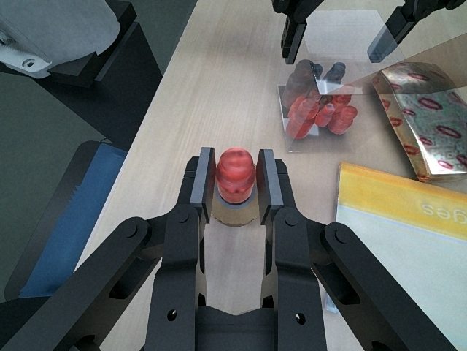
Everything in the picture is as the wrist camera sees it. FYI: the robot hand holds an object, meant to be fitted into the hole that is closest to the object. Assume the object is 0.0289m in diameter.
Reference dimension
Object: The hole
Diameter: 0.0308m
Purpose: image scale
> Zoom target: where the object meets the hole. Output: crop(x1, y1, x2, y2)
crop(180, 140, 280, 240)
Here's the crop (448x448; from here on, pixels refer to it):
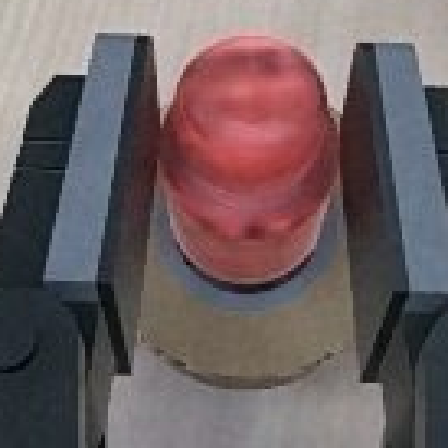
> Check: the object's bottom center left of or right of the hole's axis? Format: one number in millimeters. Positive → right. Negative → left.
0
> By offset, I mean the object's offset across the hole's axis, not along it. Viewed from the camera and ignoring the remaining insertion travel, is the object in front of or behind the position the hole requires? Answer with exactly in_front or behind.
in_front
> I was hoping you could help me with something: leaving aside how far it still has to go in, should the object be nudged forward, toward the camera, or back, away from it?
back
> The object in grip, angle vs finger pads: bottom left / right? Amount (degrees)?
Right, 1°
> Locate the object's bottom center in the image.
(246, 210)
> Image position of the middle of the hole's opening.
(246, 220)
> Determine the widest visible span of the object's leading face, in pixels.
151 px
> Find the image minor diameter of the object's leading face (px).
144 px
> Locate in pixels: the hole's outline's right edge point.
(320, 222)
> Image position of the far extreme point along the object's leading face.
(248, 140)
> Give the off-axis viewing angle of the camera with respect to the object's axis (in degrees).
17°
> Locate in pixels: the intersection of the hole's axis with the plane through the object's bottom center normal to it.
(247, 202)
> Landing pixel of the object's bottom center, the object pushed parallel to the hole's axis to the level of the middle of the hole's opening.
(245, 228)
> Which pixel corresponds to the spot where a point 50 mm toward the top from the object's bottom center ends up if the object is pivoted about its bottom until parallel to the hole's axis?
(248, 102)
